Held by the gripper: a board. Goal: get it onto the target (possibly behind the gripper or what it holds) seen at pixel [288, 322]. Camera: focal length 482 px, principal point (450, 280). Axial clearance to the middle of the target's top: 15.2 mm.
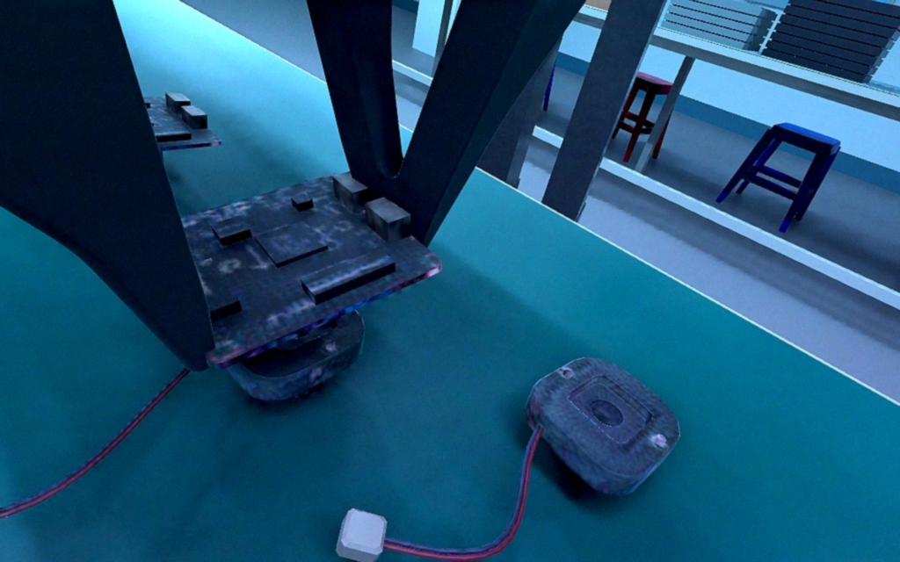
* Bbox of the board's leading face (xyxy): [141, 181, 445, 377]
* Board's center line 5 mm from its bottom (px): (286, 231)
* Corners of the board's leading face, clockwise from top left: (141, 238), (336, 181), (445, 272), (214, 377)
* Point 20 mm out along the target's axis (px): (291, 231)
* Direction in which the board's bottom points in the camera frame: [-0.05, 0.77, 0.64]
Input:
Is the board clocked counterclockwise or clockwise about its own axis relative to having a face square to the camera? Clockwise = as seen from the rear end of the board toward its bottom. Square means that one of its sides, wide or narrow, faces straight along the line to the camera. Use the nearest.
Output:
Counterclockwise
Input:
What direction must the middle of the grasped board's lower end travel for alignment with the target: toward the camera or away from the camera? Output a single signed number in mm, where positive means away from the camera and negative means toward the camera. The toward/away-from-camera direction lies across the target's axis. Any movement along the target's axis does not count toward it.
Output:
-0.2
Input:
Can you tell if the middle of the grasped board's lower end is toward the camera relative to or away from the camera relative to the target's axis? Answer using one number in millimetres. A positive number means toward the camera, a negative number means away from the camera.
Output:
-0.2
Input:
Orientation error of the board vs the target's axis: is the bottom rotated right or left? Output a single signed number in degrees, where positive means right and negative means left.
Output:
+10
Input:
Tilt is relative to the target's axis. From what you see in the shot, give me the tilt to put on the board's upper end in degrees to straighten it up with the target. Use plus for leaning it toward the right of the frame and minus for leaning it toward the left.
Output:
10°
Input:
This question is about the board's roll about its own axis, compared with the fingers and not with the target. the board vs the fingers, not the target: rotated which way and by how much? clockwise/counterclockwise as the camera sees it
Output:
clockwise, 7°
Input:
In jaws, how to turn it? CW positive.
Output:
-7°
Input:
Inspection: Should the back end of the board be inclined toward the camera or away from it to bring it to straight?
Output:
The back end should be inclined 3° away from the camera.
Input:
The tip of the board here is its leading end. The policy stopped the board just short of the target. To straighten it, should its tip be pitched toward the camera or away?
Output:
Its tip should be pitched toward the camera.
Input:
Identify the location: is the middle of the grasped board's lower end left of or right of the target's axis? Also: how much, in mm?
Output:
0.0 mm
